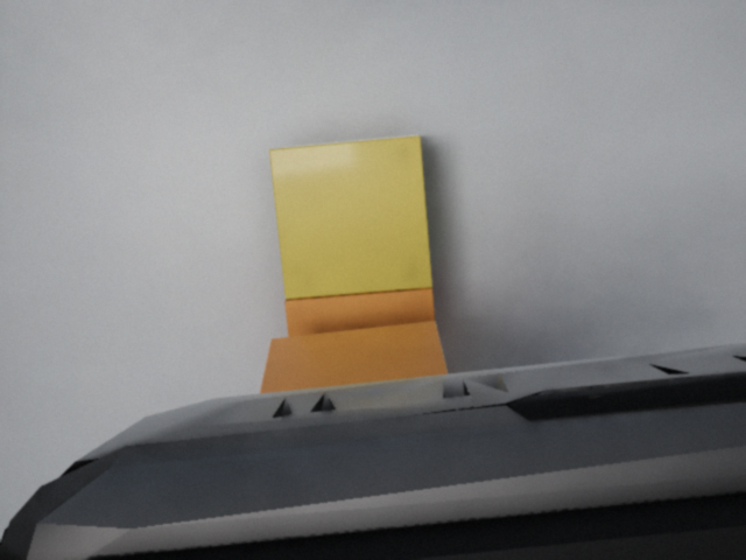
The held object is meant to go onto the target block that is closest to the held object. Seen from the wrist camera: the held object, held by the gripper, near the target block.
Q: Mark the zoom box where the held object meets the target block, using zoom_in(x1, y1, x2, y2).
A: zoom_in(170, 210, 500, 540)
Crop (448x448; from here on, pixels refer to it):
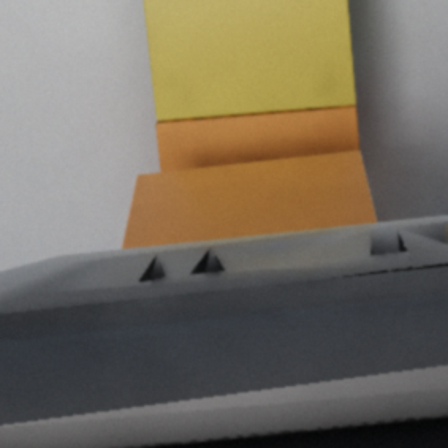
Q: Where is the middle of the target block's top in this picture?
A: [264, 213]
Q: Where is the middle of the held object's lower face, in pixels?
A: [261, 261]
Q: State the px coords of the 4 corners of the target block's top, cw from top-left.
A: [153, 122], [357, 105], [373, 302], [175, 316]
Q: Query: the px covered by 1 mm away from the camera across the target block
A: 4.8
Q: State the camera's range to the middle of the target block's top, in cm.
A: 24.1 cm
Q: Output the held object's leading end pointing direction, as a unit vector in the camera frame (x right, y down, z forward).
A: [-0.02, -0.33, 0.94]
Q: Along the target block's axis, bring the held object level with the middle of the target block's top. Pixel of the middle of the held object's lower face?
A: [266, 228]
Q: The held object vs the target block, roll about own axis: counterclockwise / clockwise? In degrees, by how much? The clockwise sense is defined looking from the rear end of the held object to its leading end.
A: Counterclockwise, 1 degree
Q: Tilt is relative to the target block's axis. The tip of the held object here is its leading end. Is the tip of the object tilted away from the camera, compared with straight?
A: No
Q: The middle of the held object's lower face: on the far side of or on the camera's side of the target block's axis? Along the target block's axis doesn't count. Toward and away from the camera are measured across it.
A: Far side
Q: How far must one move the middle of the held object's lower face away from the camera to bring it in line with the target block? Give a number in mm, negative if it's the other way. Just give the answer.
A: -3
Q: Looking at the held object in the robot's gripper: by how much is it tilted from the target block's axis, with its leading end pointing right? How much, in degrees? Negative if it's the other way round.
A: -5
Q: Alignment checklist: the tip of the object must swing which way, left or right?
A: right
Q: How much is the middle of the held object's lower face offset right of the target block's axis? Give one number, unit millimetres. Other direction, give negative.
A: +1
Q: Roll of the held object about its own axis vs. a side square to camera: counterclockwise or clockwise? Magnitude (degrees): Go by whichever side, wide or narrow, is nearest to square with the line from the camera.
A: Counterclockwise, 5 degrees
